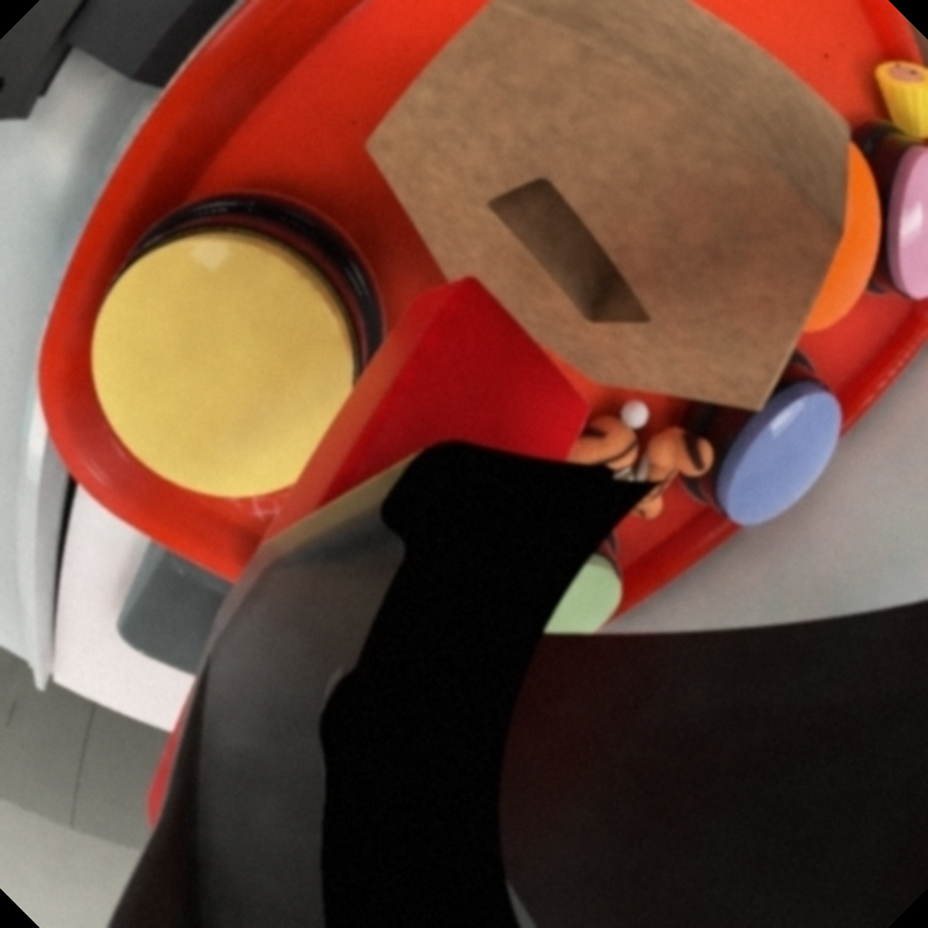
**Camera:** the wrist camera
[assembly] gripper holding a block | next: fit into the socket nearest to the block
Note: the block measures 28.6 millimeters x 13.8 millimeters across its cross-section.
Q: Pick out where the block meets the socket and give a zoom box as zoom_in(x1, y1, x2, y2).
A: zoom_in(240, 60, 660, 480)
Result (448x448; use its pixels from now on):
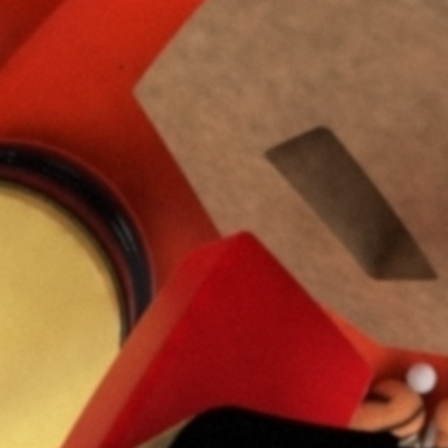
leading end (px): [288, 308]
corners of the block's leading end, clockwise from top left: [189, 247], [250, 222], [380, 370], [313, 367]
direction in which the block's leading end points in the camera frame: [0.48, -0.85, 0.21]
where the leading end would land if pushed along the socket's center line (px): [354, 213]

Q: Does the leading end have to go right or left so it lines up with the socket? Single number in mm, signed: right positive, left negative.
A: -0.1

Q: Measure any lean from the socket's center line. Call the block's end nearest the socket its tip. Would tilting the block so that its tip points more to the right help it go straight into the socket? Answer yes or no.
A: yes

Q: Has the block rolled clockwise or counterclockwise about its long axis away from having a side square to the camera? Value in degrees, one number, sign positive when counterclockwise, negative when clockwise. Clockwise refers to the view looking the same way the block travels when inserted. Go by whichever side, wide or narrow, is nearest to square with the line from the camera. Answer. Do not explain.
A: -32.0

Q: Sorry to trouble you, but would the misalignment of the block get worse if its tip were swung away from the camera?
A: Yes
